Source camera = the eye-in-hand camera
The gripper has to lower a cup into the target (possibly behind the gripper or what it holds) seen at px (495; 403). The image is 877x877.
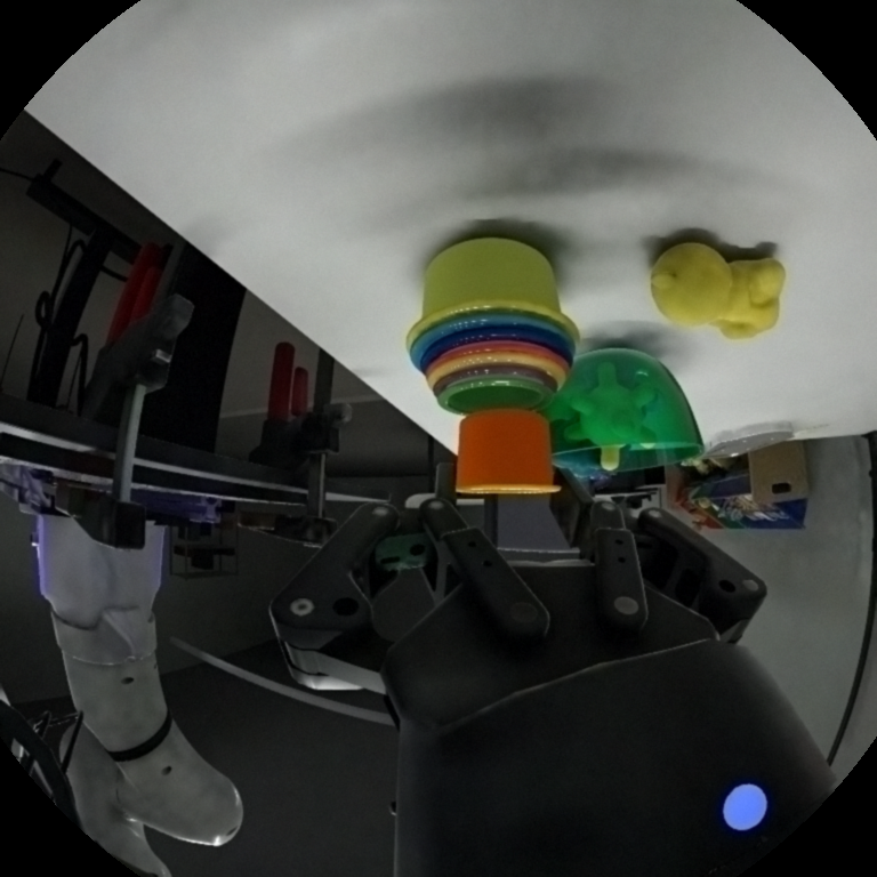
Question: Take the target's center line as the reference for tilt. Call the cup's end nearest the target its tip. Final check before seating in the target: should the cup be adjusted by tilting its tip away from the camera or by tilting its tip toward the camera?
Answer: It should be adjusted by tilting its tip 2° away from the camera.

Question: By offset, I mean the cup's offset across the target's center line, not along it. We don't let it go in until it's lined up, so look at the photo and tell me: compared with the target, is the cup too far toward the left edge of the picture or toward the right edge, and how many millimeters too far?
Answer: Toward the right edge, 3.7 mm
